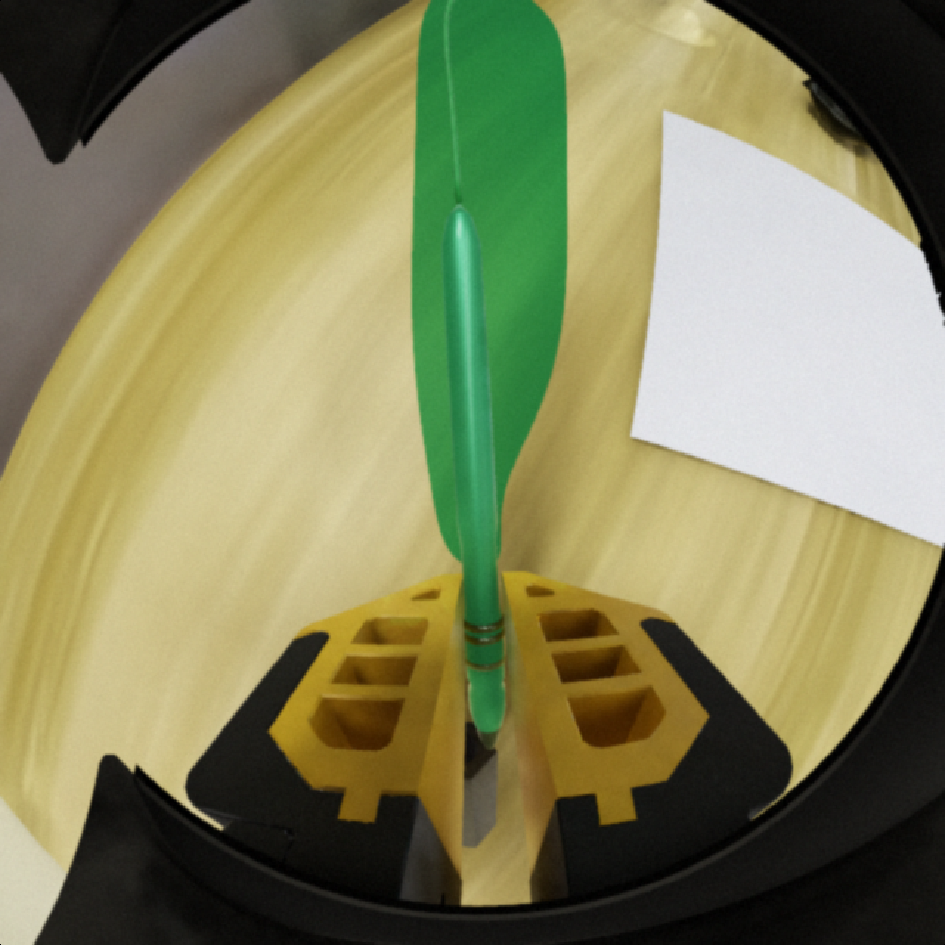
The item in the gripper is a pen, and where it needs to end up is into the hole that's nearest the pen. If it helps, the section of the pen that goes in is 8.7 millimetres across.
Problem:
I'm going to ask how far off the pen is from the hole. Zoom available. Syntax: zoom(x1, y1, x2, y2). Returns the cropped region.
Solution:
zoom(380, 590, 600, 810)
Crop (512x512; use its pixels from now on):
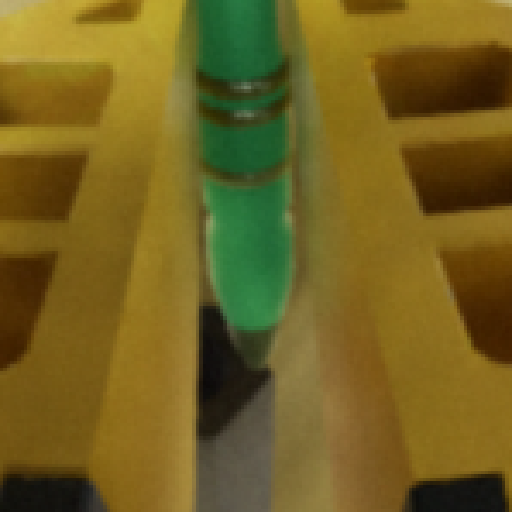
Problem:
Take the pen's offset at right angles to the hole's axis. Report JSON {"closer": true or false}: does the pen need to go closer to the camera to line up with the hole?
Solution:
{"closer": false}
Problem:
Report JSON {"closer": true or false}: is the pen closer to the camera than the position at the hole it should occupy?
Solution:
{"closer": true}
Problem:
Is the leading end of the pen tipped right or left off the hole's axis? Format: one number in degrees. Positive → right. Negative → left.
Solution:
1
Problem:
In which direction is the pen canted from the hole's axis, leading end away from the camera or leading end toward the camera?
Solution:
toward
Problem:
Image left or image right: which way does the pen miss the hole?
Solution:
Image right
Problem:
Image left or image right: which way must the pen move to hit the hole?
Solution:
Image left
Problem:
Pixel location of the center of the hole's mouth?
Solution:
(175, 366)
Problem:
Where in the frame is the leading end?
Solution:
(256, 365)
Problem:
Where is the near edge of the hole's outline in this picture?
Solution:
(176, 410)
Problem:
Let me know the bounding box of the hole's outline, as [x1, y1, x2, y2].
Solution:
[121, 325, 229, 409]
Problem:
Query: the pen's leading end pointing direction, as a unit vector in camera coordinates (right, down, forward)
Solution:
[0.06, 0.98, 0.21]
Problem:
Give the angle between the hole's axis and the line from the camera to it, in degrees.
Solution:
34°
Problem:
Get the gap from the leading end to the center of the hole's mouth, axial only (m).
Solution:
0.0032 m
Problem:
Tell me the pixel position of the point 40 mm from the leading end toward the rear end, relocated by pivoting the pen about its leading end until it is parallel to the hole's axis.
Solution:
(255, 111)
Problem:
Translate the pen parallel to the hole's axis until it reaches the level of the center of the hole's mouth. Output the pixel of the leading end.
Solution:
(257, 380)
